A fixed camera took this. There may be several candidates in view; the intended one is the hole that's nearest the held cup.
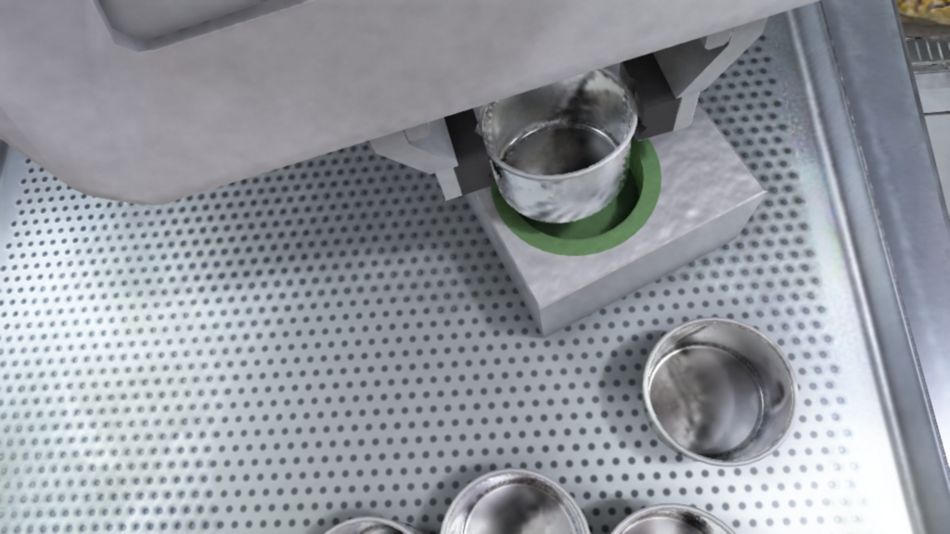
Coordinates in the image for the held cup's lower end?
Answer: (561, 171)
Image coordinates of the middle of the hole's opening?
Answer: (574, 176)
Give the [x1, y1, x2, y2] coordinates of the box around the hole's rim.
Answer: [507, 118, 643, 239]
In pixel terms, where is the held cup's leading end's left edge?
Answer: (497, 175)
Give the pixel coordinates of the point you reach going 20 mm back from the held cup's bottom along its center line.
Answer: (556, 125)
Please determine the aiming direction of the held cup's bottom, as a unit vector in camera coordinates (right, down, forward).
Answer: [0.18, 0.50, 0.84]
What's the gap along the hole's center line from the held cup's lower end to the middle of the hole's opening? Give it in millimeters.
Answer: 5.8 mm
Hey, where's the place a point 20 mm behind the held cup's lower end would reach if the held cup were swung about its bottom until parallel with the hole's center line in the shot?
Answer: (560, 136)
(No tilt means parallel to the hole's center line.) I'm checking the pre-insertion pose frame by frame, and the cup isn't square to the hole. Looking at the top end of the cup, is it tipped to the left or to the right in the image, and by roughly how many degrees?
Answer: To the left, about 3.5°
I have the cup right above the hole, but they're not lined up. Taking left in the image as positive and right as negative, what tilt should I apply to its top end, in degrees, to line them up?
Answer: -3.5°
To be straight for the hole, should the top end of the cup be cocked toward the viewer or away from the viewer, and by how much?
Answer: Toward the viewer, 11.2°
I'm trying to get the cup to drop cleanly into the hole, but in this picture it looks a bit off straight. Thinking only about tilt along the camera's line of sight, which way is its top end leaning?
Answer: Away from the camera
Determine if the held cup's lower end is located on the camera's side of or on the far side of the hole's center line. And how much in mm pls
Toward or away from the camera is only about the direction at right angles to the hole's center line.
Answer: Camera's side, 1.1 mm
